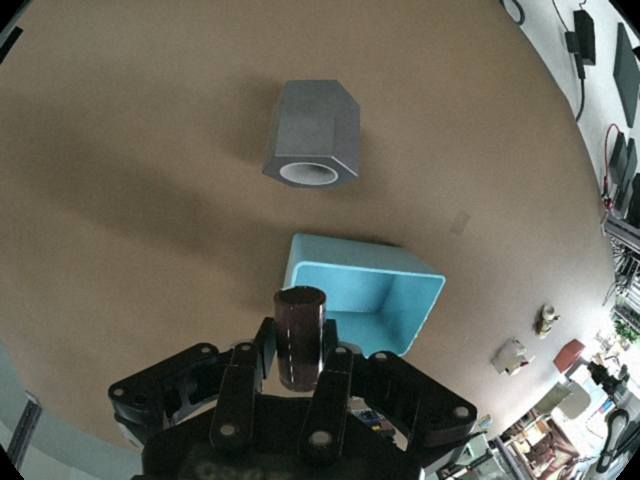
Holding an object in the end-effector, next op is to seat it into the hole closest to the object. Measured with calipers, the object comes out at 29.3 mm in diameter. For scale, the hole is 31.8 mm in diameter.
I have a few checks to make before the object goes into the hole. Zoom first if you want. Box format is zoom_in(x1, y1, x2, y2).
zoom_in(130, 120, 490, 480)
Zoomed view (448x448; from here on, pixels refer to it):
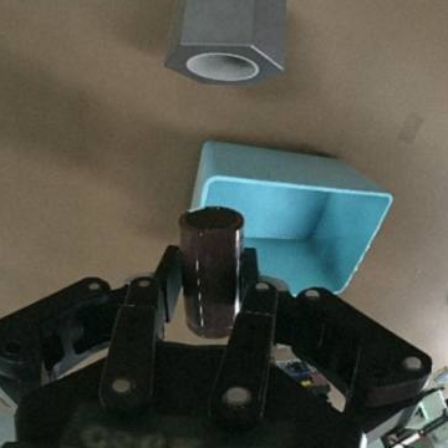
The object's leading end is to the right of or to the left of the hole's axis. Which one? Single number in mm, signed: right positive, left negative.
0
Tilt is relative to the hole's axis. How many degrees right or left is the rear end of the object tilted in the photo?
5° right.
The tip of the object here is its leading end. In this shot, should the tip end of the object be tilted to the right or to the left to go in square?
It should be tilted to the right.
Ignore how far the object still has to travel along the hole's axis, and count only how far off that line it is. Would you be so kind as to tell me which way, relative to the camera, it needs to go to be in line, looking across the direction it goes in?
Away from the camera
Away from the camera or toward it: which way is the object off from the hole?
toward
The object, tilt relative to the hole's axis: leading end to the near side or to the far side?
near side
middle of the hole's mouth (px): [222, 68]
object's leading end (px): [211, 217]
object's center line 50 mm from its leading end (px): [213, 306]
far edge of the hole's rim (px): [221, 79]
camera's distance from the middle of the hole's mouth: 15.8 cm
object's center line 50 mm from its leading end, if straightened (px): [203, 324]
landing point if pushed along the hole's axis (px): [223, 64]
